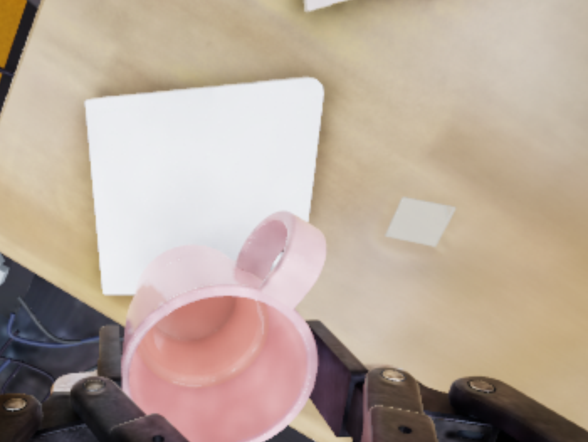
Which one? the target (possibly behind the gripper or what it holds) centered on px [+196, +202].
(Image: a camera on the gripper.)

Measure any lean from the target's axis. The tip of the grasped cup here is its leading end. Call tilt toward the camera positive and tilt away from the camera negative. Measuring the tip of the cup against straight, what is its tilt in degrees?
-6°

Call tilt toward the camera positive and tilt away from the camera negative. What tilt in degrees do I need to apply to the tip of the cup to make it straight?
+6°

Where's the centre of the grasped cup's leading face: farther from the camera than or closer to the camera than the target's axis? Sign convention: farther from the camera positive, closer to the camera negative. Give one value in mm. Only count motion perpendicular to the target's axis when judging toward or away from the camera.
32.6
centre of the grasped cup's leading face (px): (188, 296)
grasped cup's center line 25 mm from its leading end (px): (198, 321)
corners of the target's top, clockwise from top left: (79, 95), (326, 76), (303, 299), (102, 294)
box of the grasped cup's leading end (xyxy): [134, 243, 243, 343]
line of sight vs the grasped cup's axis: 25 deg

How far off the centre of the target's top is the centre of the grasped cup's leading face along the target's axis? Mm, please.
Can't tell exactly from this far: roughly 13 to 37 mm. A closer look would settle it.
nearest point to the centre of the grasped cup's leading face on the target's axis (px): (190, 220)
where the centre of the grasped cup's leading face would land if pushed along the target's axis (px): (195, 272)
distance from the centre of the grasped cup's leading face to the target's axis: 33.6 mm
